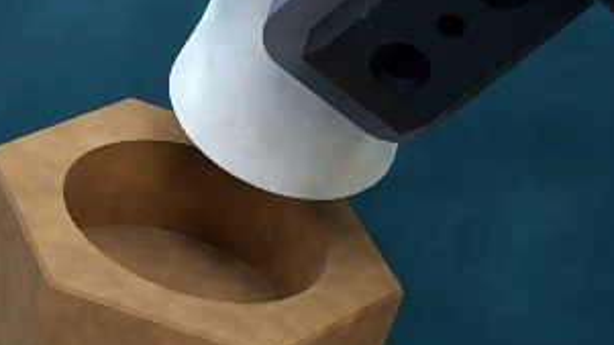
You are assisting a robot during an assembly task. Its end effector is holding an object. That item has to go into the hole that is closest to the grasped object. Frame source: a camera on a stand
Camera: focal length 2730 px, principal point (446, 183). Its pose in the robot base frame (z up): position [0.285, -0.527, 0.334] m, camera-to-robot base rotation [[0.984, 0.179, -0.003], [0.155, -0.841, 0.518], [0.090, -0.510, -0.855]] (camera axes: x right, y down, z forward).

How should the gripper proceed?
Swing the object's back end 4° left and 12° away from the camera, pivoting on its leading end. Shift the object 5.4 mm left and 15.2 mm towards the camera. Then slide it straight in.

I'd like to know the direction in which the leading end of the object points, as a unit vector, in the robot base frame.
[-0.23, -0.29, -0.93]

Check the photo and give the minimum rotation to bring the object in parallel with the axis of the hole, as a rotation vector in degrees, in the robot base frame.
[-12, -2, 3]

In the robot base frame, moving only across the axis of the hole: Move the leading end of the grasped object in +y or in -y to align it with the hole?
-y

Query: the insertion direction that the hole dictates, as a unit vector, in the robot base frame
[-0.17, -0.48, -0.86]

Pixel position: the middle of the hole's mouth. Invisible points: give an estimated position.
(197, 218)

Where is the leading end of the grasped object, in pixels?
(284, 110)

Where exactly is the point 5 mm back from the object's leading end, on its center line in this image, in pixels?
(297, 81)

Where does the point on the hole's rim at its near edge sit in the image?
(171, 290)

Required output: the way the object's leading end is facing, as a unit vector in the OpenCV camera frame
[-0.35, 0.67, 0.65]

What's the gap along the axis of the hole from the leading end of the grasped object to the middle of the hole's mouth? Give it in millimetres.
8.8 mm

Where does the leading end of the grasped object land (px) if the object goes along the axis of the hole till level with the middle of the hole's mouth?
(263, 171)
